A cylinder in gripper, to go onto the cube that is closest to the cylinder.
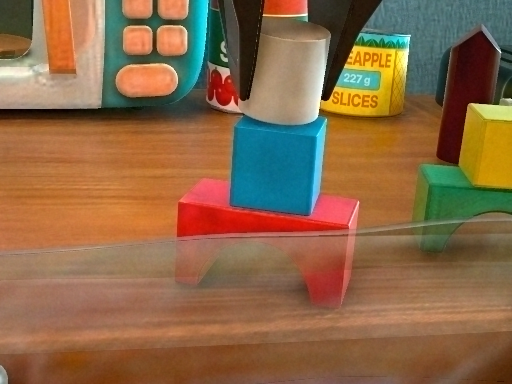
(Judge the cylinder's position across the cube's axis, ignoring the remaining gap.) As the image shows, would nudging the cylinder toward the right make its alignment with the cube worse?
No
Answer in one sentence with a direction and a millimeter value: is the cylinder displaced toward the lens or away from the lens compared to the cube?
It is displaced 3.0 mm away from the lens.
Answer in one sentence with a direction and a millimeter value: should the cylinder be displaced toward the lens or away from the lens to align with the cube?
It should be displaced 3.0 mm toward the lens.
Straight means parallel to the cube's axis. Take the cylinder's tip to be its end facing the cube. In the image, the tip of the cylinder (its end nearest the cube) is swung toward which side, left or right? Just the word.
left
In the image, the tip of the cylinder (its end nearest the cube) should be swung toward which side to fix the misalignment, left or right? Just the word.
right
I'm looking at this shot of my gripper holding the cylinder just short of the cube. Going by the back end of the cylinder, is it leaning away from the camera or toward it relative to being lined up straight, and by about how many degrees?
Toward the camera, 7°
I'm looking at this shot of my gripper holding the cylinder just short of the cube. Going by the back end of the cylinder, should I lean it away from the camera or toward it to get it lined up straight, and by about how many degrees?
Away from the camera, 7°
